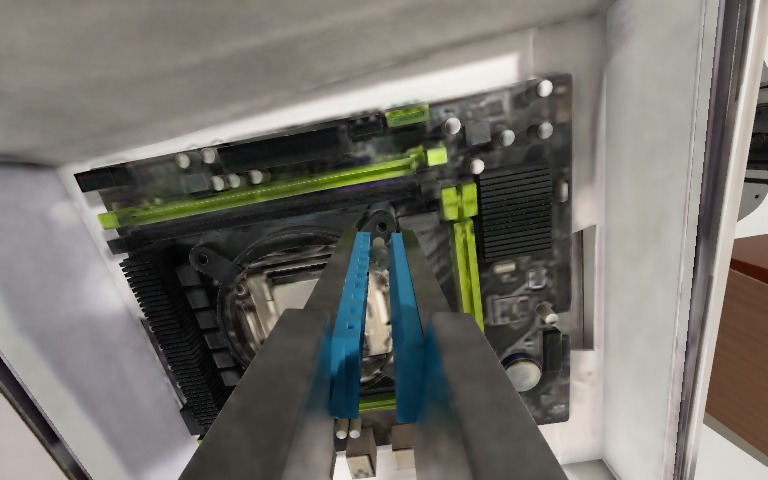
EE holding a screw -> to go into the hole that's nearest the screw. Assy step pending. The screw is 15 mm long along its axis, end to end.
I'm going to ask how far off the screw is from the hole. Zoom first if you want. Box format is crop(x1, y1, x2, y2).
crop(340, 190, 440, 290)
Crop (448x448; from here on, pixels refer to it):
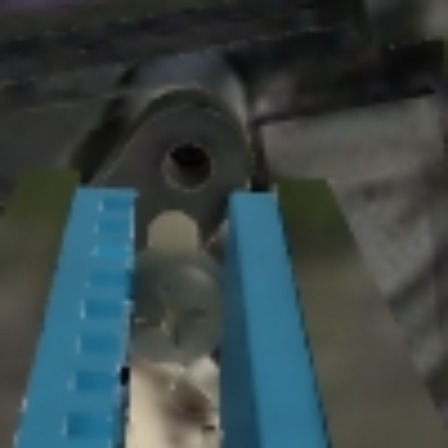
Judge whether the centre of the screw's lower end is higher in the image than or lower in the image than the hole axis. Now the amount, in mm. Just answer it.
1 mm lower
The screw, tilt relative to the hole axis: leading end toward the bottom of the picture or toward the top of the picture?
up
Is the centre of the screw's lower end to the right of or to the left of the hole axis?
left
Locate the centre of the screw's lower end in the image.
[173, 233]
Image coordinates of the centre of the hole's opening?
[188, 166]
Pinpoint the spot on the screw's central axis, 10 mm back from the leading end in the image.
[172, 285]
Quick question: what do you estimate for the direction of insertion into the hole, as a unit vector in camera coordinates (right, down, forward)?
[0.00, -0.30, 0.95]
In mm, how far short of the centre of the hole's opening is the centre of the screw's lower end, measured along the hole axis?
Hard to tell when looking along the axis: roughly 11 to 24 mm. A side view would settle it.
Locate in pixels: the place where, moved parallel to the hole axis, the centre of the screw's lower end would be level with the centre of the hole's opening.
[177, 171]
